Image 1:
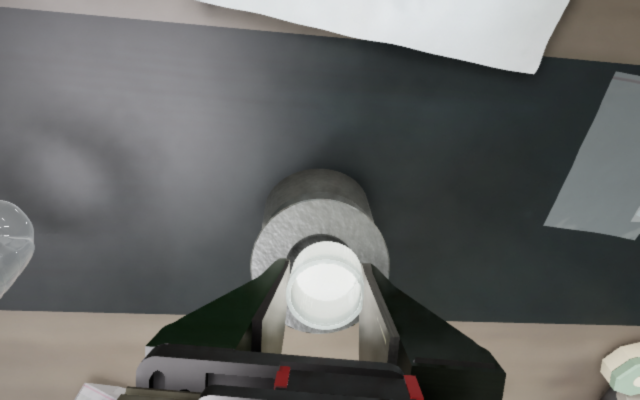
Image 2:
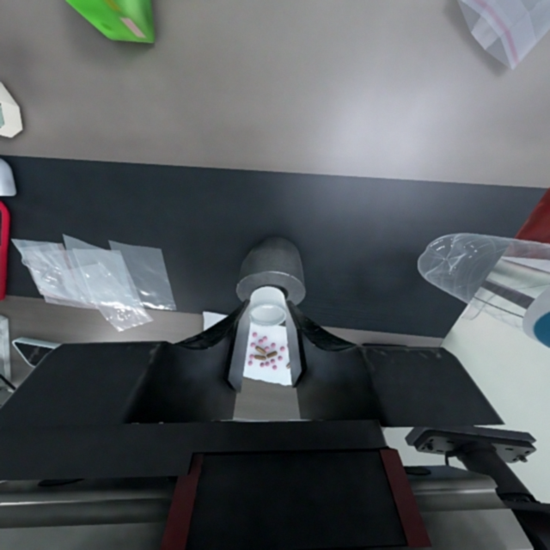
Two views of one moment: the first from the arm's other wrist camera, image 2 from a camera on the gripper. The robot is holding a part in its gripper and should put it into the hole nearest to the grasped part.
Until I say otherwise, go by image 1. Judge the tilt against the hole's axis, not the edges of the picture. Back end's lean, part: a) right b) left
b
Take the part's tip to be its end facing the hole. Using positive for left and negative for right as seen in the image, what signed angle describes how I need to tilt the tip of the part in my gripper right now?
3°
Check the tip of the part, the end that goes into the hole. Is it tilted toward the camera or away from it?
Toward the camera
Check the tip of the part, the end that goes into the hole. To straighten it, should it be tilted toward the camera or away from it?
Away from it
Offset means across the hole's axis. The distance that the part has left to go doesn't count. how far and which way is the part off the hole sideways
3 mm right
